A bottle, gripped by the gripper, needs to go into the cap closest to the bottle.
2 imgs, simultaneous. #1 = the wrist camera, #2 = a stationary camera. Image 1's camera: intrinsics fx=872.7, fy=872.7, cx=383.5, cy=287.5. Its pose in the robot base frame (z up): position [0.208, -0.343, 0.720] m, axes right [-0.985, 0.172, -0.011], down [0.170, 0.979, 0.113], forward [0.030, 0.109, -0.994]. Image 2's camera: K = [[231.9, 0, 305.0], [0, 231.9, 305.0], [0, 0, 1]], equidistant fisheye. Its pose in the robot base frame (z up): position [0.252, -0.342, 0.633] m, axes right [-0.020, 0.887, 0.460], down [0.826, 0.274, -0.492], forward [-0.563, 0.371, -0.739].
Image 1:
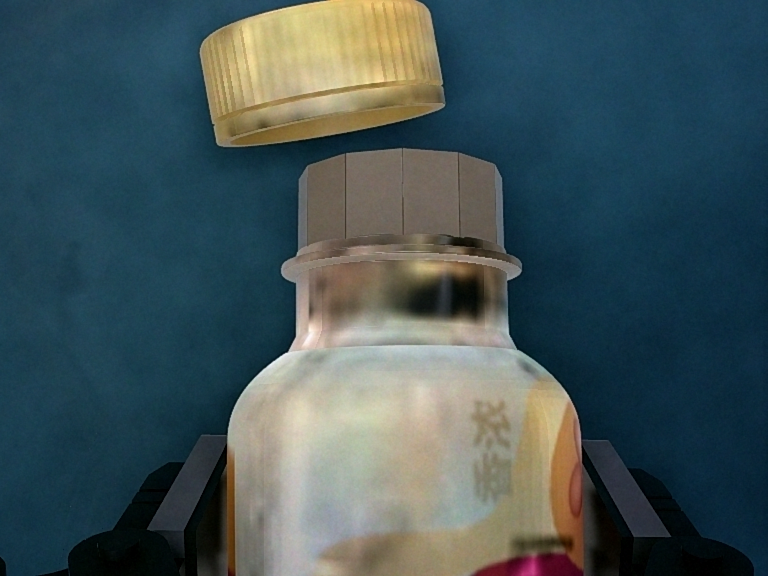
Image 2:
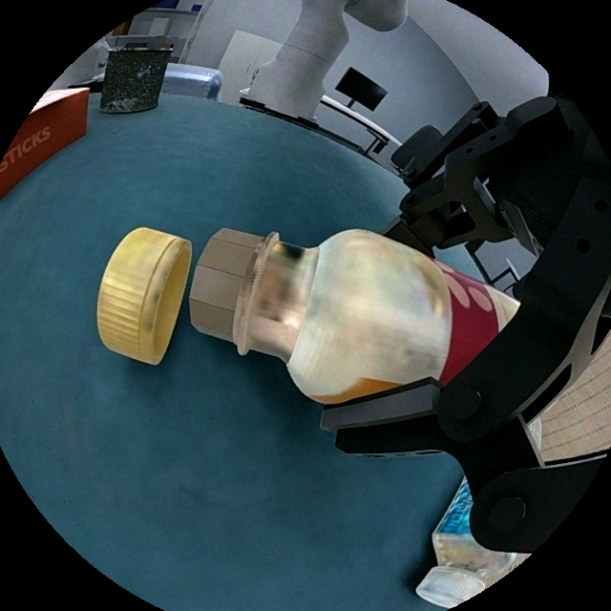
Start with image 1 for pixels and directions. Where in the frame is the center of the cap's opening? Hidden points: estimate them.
[332, 126]

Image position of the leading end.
[400, 178]

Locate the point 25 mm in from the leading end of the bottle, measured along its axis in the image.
[402, 326]

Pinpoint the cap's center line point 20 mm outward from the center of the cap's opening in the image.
[352, 240]

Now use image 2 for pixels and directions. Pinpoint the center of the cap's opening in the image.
[172, 302]

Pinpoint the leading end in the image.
[214, 280]

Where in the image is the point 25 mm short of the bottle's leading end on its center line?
[288, 300]

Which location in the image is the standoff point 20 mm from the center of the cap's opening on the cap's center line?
[231, 320]

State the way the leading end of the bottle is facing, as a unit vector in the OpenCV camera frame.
[-0.96, -0.26, -0.08]

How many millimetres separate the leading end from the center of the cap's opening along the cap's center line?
11.0 mm

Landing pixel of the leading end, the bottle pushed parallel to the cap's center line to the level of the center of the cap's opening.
[182, 270]

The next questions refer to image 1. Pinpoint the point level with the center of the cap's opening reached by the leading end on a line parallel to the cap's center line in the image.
[389, 114]

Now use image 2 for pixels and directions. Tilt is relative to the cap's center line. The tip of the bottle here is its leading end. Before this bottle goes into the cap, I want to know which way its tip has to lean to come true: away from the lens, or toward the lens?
Toward the lens

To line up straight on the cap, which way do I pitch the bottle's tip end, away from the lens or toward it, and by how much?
Toward the lens, 17°

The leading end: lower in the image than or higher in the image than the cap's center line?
higher

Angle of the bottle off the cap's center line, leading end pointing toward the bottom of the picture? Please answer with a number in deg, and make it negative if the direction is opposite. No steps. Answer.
0

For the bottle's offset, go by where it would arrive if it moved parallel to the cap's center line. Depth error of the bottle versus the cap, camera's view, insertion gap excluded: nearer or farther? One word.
farther

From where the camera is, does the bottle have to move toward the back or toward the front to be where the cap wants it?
front

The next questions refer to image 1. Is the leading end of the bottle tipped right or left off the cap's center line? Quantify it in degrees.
9 degrees right

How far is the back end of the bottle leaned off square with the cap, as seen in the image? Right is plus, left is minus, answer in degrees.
-9°
